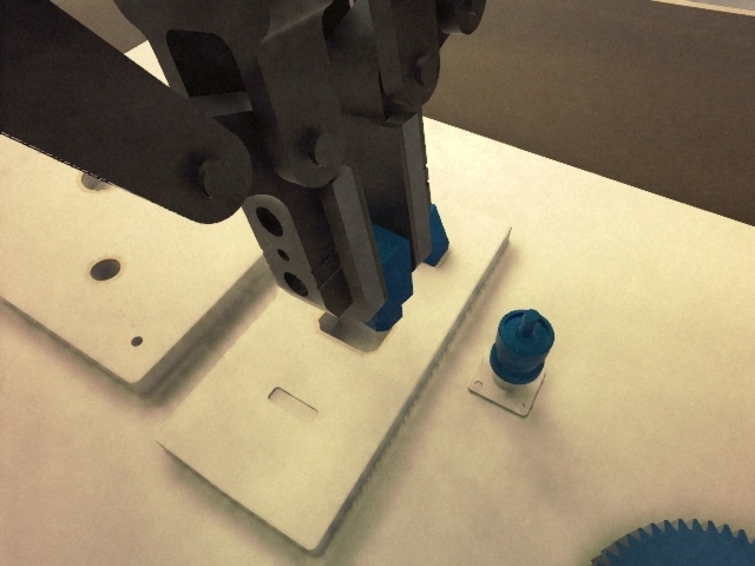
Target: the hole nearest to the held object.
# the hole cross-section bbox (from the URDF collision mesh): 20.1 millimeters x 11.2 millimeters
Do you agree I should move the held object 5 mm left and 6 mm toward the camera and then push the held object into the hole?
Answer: Not yet. That move goes the wrong way. Tilt the held object's top 4° right and 6° toward the camera, pivoting on its lower end. Roll it 11° counterclockwise, as seen from its top. Move the held object 5 mm left and 6 mm away from the camera. Then guide it straight in.
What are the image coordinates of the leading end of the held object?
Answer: (369,310)
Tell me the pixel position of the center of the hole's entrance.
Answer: (353,327)
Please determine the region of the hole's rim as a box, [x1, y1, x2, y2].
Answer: [319, 300, 392, 352]
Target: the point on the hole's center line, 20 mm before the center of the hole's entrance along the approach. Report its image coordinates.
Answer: (348,285)
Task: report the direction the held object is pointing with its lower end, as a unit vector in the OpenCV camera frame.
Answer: [0.10, 0.67, 0.73]
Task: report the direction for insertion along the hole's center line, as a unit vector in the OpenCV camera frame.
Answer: [0.02, 0.61, 0.79]
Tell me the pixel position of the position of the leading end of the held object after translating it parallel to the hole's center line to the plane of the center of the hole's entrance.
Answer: (371,341)
